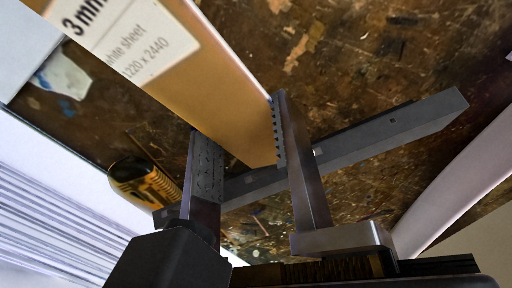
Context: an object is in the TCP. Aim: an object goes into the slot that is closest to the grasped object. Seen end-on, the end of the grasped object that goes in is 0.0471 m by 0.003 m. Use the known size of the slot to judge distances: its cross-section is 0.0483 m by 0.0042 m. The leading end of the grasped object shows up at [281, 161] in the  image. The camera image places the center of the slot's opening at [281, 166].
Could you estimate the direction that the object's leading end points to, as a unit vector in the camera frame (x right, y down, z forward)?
[0.54, 0.48, 0.69]

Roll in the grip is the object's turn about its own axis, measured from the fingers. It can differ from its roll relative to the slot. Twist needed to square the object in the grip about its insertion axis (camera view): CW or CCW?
CCW

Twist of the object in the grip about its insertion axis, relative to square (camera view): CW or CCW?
CW

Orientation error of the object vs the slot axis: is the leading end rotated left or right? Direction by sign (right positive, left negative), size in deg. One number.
14

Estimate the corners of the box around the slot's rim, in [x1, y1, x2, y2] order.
[251, 150, 314, 180]

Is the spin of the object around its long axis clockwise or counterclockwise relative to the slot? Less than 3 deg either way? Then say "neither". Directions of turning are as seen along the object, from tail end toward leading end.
clockwise

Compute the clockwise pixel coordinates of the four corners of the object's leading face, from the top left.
[253, 165], [315, 152], [315, 156], [252, 169]

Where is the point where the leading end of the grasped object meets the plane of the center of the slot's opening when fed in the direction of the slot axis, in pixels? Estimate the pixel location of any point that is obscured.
[285, 164]

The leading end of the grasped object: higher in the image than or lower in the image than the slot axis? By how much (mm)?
1 mm higher

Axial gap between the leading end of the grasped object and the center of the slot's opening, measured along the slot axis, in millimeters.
12 mm

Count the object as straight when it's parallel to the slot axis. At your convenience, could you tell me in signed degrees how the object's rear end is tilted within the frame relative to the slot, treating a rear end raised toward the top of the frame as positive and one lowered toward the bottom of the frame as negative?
+16°

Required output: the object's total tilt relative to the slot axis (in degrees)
21
